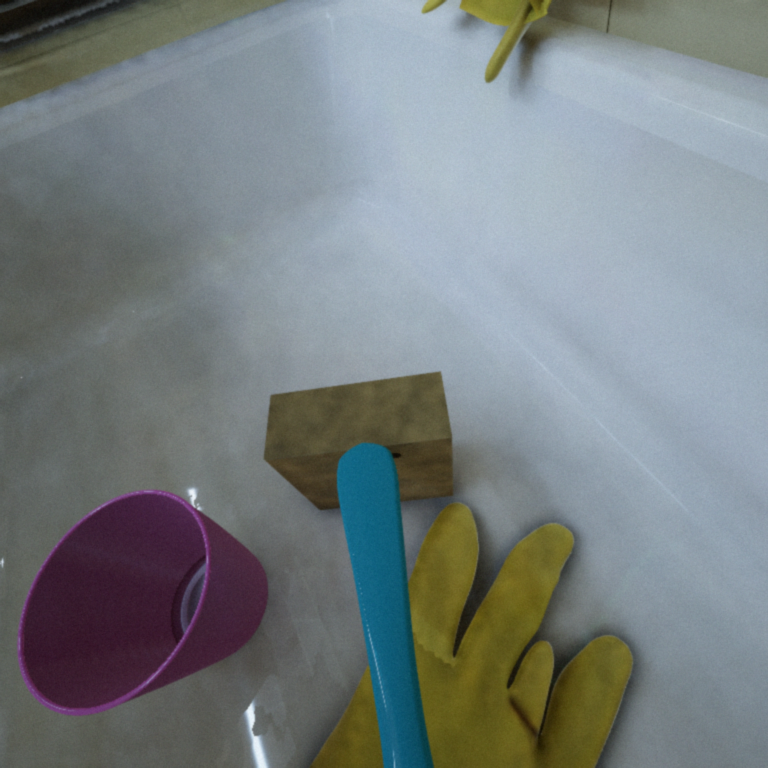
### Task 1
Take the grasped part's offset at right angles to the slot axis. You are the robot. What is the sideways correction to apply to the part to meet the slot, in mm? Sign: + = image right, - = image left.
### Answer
+4.6 mm
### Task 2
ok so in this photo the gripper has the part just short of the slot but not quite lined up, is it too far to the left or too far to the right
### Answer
too far to the left
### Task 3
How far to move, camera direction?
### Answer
16.9 mm away from the camera.
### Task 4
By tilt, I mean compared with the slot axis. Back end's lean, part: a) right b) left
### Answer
a
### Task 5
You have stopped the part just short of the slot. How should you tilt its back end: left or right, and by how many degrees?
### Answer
Left, 5°
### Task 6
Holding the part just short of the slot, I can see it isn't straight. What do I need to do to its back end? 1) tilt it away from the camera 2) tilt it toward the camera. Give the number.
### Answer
1
